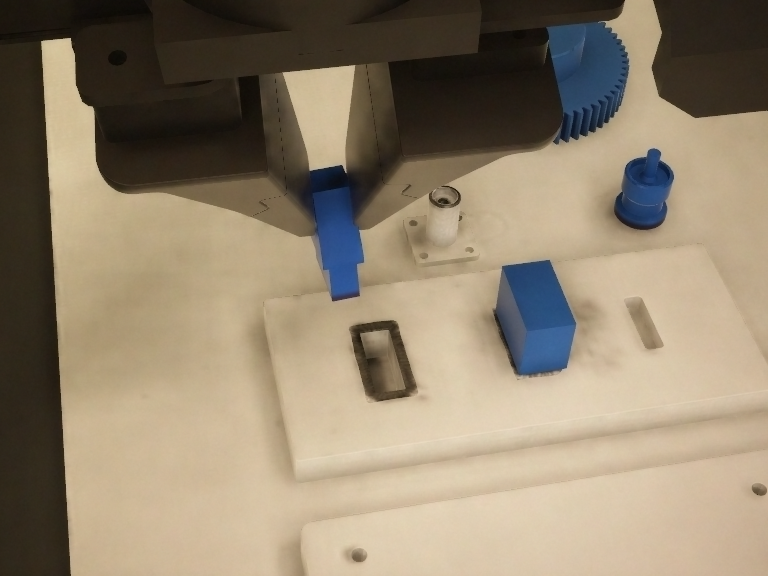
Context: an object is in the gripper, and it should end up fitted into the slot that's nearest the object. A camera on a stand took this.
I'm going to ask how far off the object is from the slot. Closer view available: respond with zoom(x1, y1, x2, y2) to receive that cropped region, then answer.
zoom(120, 90, 470, 440)
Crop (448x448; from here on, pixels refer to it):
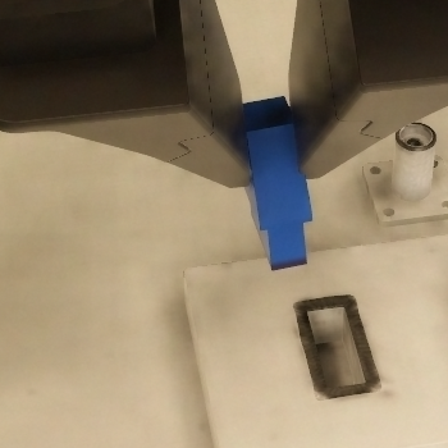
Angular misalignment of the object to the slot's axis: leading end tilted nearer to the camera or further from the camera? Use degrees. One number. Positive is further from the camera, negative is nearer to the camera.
-11
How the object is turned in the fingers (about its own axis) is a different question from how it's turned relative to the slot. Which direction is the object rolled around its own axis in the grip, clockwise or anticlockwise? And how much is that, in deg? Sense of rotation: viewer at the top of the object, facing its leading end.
anticlockwise, 8 deg
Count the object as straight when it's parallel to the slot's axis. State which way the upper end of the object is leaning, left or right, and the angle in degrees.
Left, 6 degrees
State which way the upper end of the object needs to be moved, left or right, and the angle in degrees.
Right, 6 degrees
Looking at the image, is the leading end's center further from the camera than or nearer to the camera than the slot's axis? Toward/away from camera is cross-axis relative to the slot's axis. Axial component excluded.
further
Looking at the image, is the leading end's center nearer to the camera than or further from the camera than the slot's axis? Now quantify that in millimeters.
further, 10.3 mm
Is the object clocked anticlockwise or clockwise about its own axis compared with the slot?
anticlockwise
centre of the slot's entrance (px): (336, 345)
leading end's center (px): (278, 239)
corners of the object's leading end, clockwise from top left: (251, 215), (285, 208), (307, 264), (271, 270)
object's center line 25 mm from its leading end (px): (266, 121)
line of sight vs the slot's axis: 40 deg
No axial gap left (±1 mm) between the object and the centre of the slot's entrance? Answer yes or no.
no
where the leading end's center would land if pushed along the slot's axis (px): (277, 301)
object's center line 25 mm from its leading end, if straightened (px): (280, 138)
